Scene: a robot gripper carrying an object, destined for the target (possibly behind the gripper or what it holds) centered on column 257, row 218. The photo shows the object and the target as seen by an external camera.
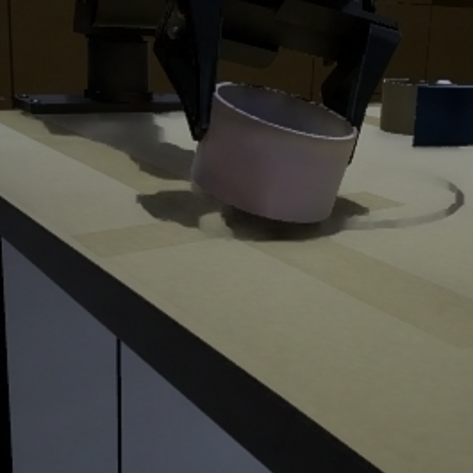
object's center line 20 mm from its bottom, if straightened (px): (263, 154)
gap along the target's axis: 16.2 mm
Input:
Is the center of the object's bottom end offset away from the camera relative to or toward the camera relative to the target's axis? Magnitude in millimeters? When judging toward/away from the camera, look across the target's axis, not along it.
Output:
Hard to tell from this view: somewhere between 6.0 mm toward and 13.0 mm away. A closer look or another angle would help.
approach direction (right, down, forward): [-0.05, 0.96, 0.29]
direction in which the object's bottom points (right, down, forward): [-0.29, 0.87, 0.39]
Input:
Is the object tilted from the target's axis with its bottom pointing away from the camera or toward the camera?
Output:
away
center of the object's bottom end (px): (261, 190)
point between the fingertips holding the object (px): (276, 148)
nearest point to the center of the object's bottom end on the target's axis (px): (258, 190)
